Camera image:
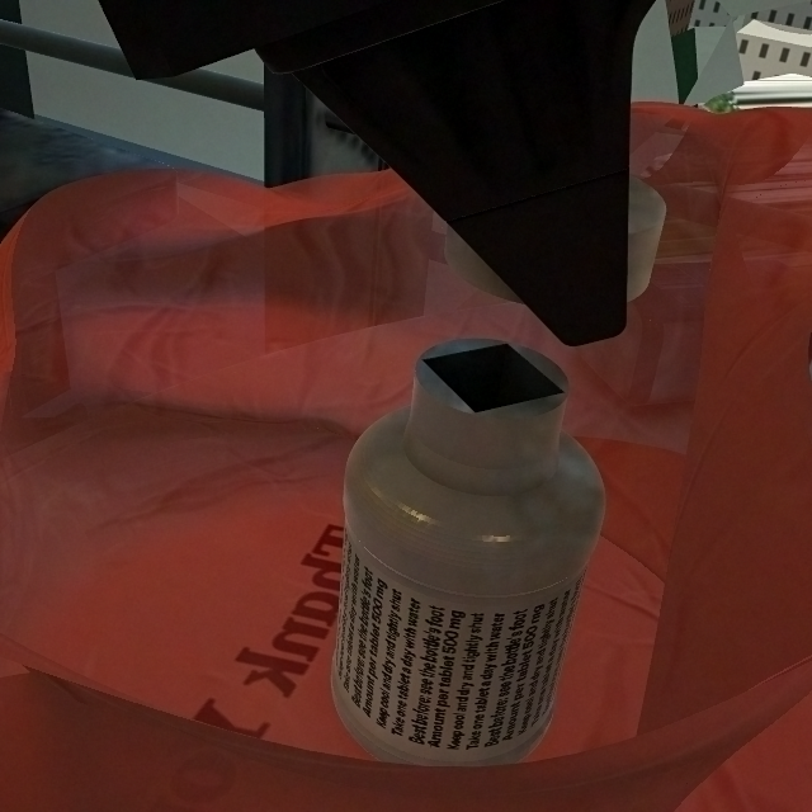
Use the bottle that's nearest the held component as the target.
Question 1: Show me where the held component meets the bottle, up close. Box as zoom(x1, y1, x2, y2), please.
zoom(300, 60, 700, 460)
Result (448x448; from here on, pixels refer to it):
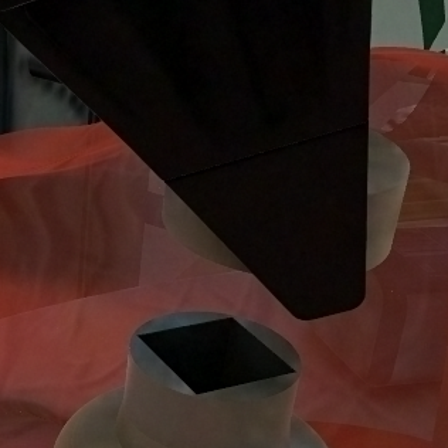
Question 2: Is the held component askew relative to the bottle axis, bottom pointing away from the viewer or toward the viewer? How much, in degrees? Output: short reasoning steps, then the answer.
Bottom at (275, 225)
10 mm back along its center line: (285, 170)
If it were straight, that would be at (285, 170)
The difference has a component of 0.5 px toward the viewer
At about 2.08 px/mm, that's 0.5 / 2.08 = 0.2 mm
Its back end leans asin(0.2 / 10) = 1° that way, so its bottom points away from the viewer
=> away, 1°
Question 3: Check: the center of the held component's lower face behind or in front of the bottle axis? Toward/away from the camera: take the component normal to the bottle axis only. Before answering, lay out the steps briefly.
Bottom at (275, 225), bottle at (215, 352)
Gap along the axis ≈ 23.4 mm
Pushed straight on, it lands at (254, 342)
Its miss has a component of 16.7 px away from the viewer
Scale that way ≈ 2.7 px/mm
Offset = 16.7 / 2.7 = 6.2 mm
=> behind
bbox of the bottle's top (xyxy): [130, 311, 301, 399]
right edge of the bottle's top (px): (302, 367)
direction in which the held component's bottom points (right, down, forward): [-0.08, 0.83, 0.55]
